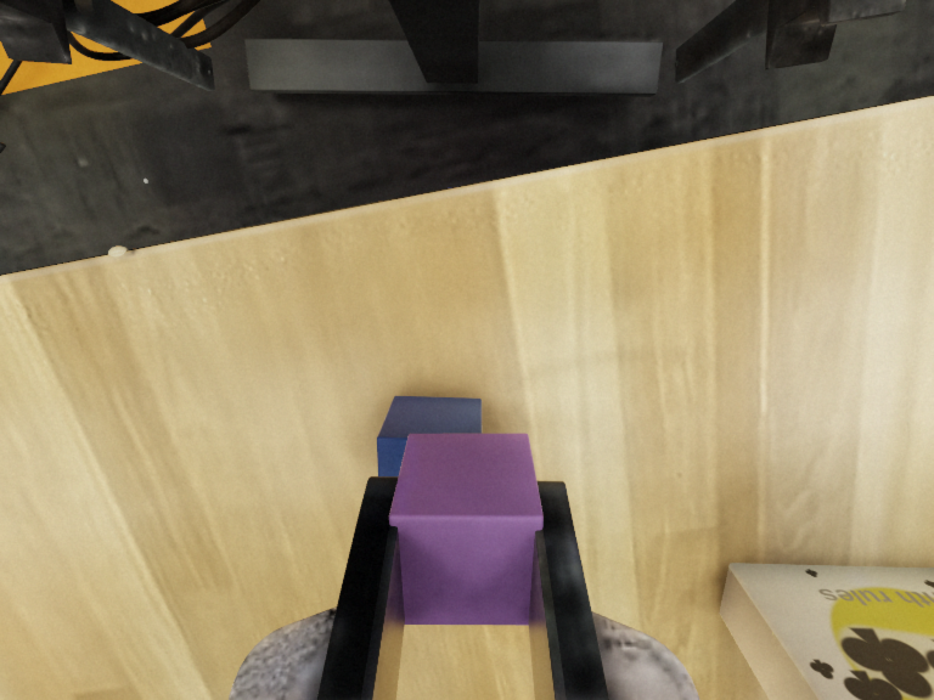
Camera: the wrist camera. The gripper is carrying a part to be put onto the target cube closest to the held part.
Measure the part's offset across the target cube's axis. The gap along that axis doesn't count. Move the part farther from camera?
Yes
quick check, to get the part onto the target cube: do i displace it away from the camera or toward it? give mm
away from the camera, 9.0 mm
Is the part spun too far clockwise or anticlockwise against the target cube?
anticlockwise
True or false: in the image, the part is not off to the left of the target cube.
True
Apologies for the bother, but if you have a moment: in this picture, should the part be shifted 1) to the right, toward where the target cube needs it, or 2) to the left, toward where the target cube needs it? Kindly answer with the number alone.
2
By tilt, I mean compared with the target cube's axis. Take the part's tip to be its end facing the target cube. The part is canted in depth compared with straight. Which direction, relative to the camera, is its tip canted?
Toward the camera
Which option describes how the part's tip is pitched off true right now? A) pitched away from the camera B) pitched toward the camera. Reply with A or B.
B
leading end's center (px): (469, 481)
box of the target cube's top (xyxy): [375, 437, 483, 530]
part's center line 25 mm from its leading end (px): (466, 572)
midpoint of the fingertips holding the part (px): (468, 512)
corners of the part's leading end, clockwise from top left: (408, 432), (528, 431), (524, 525), (415, 525)
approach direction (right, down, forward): [0.02, -0.31, 0.95]
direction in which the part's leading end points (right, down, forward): [0.02, -0.38, 0.92]
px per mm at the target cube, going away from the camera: 3.5
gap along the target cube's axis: 9.9 mm
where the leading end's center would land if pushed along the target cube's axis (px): (469, 457)
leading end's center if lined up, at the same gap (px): (424, 510)
